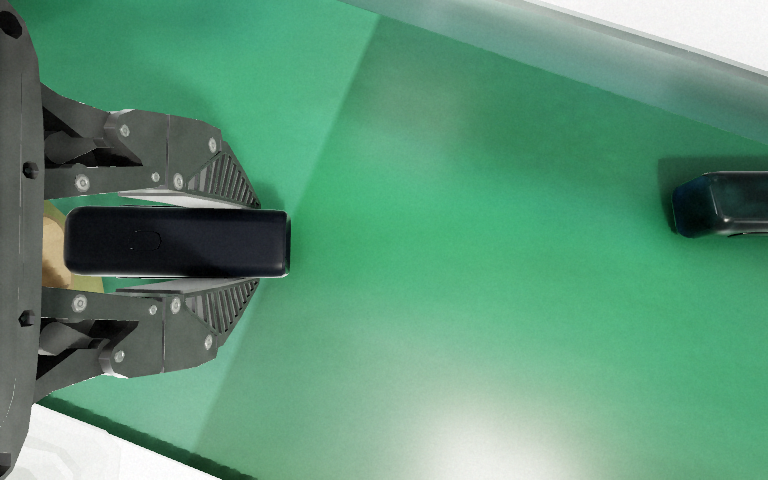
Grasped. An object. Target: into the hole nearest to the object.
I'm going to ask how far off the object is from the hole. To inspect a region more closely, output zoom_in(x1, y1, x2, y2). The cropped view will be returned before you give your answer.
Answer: zoom_in(0, 10, 440, 450)
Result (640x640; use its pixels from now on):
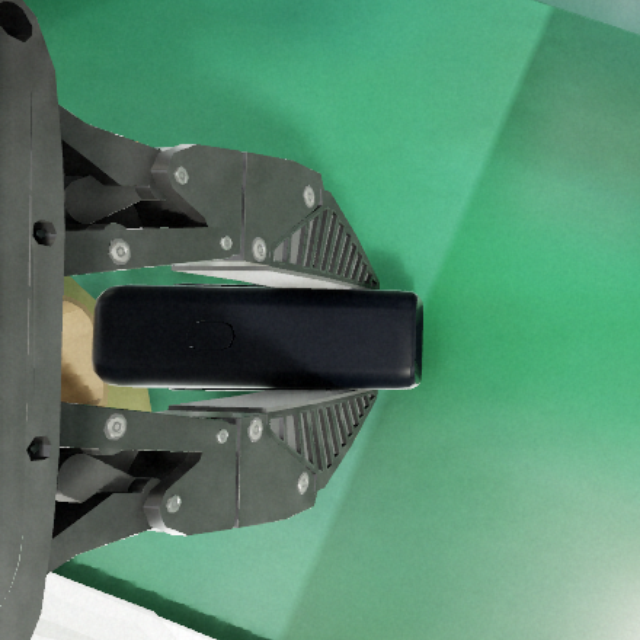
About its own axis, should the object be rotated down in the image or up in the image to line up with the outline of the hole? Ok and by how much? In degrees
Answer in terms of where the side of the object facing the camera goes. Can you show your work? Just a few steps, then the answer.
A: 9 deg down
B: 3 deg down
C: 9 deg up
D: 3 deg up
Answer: Across its leading end, its midline runs from [118, 379] to [123, 293]
Matched to the hole, that would run from [113, 379] to [127, 294]
So it's rolled about 9° down in the image
So: C
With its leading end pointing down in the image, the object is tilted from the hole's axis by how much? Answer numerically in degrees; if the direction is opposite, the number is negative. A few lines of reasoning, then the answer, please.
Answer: Leading end at [120, 336]
50 mm back along its center line: [279, 338]
If it were straight, that would be at [274, 292]
The difference has a component of 46.2 px down in the image
At about 3.09 px/mm, that's 46.2 / 3.09 = 15.0 mm
Its tail end leans asin(15.0 / 50) = 17° that way, so its leading end points up in the image
So: -17
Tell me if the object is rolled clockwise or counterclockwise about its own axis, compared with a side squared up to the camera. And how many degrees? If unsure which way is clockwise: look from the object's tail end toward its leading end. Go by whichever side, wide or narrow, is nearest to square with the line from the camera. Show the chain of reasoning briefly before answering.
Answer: Across its leading end, its midline runs from [118, 379] to [123, 293]
Square to the camera, that would run from [119, 379] to [121, 293]
So it's rolled about 2° clockwise
So: clockwise, 2 deg
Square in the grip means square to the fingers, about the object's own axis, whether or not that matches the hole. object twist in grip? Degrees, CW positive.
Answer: +3°
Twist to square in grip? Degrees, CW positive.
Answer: -3°
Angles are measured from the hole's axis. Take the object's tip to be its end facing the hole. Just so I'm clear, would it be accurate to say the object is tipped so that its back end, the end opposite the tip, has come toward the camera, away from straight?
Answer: Yes
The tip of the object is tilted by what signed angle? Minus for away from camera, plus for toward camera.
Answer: -5°
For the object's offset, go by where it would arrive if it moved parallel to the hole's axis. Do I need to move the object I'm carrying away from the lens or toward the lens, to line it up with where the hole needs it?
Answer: I need to move it toward the lens.
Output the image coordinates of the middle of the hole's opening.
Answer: [54, 349]
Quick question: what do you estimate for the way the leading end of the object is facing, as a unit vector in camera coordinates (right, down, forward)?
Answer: [-1.00, -0.02, -0.06]
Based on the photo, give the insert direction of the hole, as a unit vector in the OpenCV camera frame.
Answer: [-0.95, 0.29, -0.08]
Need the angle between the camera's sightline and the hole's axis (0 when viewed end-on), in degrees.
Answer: 55 deg
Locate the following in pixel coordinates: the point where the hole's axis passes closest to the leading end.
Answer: [99, 336]
